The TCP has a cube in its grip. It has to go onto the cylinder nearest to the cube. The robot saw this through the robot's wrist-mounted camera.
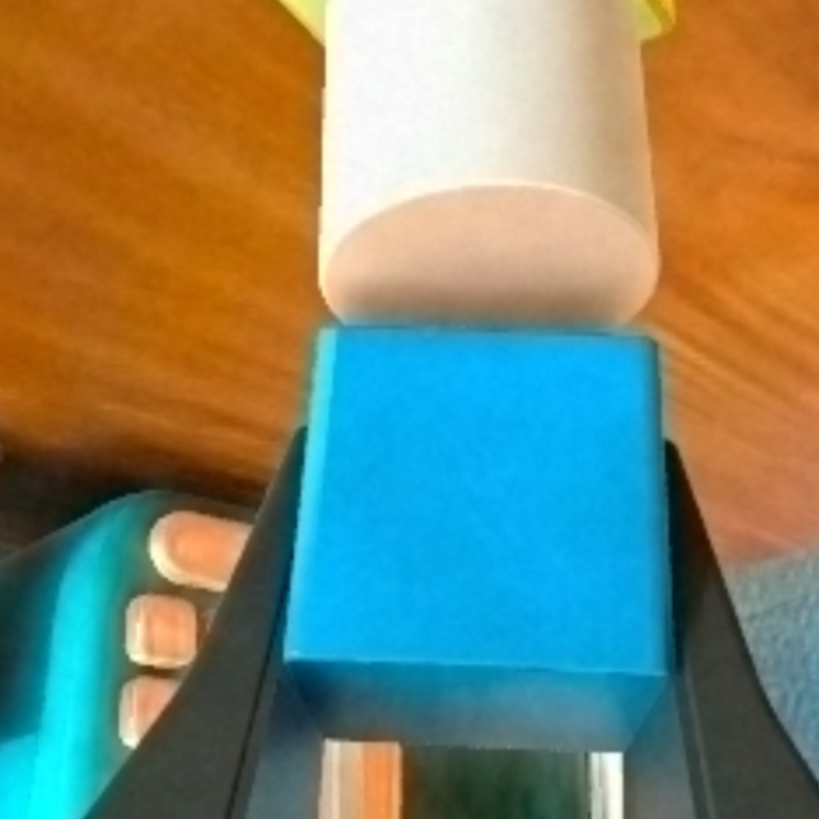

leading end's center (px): (484, 406)
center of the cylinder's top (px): (489, 287)
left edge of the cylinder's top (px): (319, 292)
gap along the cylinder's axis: 4 mm
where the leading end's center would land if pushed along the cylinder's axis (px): (483, 369)
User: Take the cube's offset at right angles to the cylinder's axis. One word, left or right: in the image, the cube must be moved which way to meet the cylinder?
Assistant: right
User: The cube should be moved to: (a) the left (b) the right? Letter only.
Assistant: b
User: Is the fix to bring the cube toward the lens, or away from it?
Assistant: Toward the lens, 15 mm.
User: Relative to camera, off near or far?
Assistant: Far
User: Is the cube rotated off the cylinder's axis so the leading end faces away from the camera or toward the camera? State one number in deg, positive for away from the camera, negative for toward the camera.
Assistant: 1
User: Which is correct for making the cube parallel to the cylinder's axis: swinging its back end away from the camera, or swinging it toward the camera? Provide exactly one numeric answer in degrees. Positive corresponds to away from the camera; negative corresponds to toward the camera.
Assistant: 1
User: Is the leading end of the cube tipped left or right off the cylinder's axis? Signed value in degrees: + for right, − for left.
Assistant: 3
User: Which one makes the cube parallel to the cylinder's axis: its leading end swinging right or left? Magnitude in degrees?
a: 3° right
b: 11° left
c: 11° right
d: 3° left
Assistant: d
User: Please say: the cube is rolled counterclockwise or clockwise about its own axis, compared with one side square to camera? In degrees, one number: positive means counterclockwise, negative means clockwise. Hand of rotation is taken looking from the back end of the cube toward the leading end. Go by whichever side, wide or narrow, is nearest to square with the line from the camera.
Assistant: 0
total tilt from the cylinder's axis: 3°
